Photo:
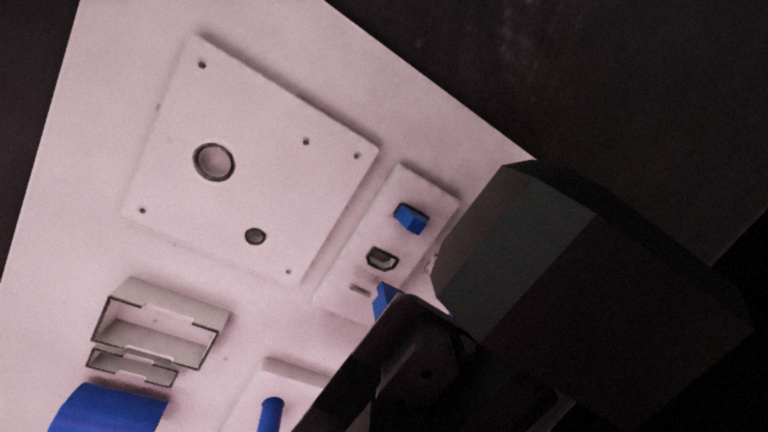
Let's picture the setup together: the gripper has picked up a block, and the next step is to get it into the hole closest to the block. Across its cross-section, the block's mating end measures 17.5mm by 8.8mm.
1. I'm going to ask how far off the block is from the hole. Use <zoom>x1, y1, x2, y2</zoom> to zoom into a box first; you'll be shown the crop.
<zoom>320, 230, 420, 330</zoom>
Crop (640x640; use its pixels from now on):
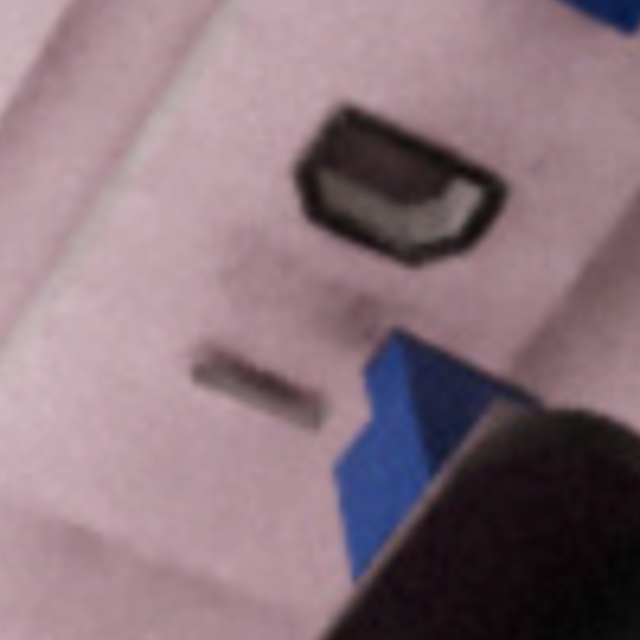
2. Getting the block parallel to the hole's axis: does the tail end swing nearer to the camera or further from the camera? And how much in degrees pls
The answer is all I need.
0 degrees
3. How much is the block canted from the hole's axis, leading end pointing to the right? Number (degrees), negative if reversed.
0
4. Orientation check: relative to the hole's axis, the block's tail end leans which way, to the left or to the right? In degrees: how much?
0 degrees
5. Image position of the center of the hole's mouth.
(393, 192)
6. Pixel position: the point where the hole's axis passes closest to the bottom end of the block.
(434, 348)
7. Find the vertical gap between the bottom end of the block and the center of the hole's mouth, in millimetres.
28.9 mm
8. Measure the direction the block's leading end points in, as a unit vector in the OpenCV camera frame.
[-0.14, -0.38, 0.91]
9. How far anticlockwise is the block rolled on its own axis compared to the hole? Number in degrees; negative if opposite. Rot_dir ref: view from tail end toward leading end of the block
-4
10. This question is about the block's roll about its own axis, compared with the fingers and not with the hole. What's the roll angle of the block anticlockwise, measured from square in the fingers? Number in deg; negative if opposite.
-1
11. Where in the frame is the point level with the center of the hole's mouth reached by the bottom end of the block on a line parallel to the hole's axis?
(402, 236)
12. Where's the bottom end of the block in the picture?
(443, 396)
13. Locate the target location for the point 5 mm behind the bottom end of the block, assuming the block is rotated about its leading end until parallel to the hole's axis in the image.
(452, 429)
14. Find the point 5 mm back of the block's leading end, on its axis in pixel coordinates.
(452, 429)
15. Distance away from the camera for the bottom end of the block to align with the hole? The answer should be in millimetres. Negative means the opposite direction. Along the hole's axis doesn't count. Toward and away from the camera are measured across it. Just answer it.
-5.6
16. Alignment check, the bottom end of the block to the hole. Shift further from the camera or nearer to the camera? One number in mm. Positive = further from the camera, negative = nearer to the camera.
-5.6
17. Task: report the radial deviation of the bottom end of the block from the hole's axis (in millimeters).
5.6 mm
